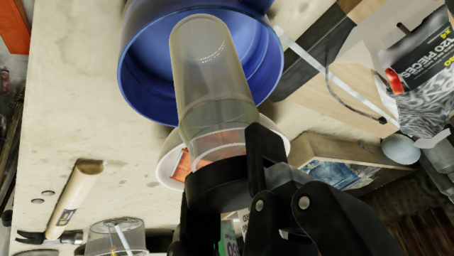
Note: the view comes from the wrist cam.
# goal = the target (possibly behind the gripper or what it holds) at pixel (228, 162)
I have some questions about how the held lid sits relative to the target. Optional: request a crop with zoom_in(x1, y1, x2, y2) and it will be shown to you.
zoom_in(150, 50, 320, 220)
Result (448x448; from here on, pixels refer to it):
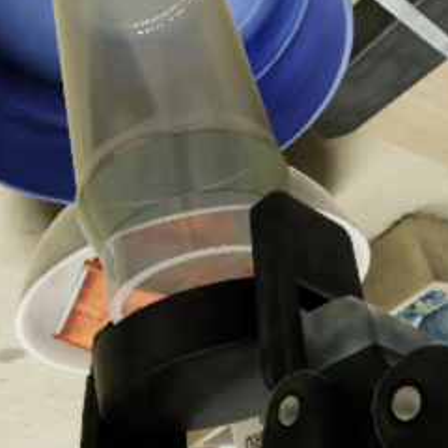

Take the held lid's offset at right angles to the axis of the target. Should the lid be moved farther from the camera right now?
No

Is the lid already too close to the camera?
No

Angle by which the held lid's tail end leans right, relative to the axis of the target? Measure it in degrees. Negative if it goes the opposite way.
0.4
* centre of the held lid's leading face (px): [216, 336]
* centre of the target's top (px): [207, 297]
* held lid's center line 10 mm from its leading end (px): [228, 384]
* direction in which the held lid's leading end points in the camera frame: [-0.21, -0.82, 0.52]
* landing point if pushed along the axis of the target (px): [208, 301]
